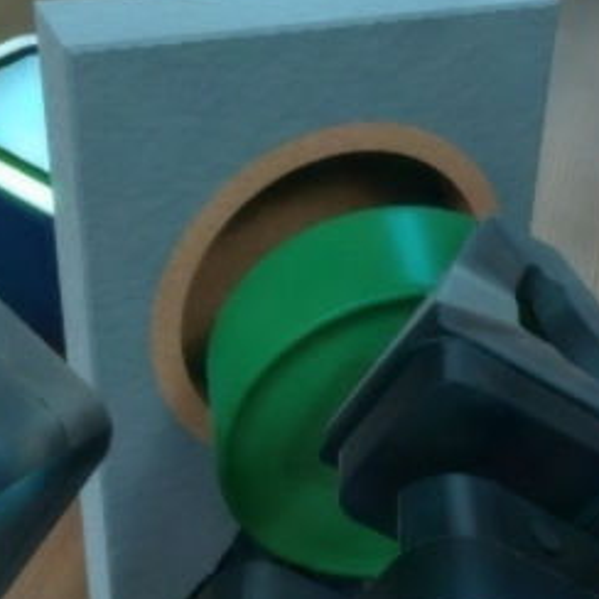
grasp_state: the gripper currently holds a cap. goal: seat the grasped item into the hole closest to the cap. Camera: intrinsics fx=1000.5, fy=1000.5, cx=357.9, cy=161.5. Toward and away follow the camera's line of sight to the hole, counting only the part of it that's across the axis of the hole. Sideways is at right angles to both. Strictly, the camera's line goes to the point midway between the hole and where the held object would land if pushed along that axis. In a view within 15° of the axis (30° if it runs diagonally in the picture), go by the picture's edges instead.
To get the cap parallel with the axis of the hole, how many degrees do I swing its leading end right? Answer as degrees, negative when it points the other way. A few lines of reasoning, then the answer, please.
Leading end at (384, 355)
10 mm back along its center line: (394, 391)
If it were straight, that would be at (409, 385)
The difference has a component of 14.6 px left
At about 5.52 px/mm, that's 14.6 / 5.52 = 2.6 mm
Its tail end leans asin(2.6 / 10) = 15° that way, so its leading end points right
=> -15

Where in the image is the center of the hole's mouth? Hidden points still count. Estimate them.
(340, 302)

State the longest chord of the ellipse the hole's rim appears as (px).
333

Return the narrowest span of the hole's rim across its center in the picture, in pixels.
251

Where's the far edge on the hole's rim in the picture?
(414, 390)

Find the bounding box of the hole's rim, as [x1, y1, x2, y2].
[180, 150, 481, 440]

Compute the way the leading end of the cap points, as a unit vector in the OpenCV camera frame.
[-0.17, -0.48, 0.86]

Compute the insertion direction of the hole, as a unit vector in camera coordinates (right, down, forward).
[-0.44, -0.39, 0.81]

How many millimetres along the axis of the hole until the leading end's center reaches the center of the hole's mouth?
19.7 mm

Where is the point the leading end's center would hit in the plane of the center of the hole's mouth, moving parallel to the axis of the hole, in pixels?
(340, 303)
